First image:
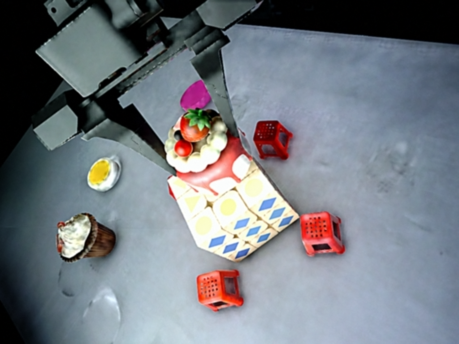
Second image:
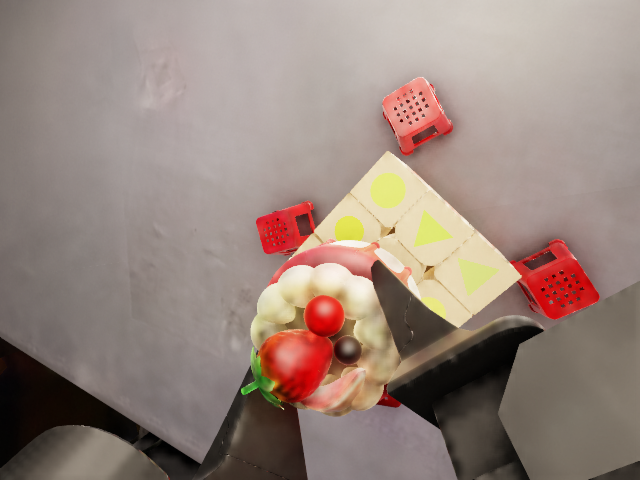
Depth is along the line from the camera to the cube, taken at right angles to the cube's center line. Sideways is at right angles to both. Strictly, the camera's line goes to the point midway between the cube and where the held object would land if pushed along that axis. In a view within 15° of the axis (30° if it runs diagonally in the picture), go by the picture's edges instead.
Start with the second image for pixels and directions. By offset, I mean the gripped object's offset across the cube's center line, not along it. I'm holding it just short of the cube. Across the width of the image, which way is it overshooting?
To the left.

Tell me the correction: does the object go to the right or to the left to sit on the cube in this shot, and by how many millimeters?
To the right, 11.6 millimeters

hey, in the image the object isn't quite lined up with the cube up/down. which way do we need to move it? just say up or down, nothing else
up

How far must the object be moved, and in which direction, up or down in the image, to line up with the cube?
15.5 mm up

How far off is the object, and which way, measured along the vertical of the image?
15.5 mm toward the bottom
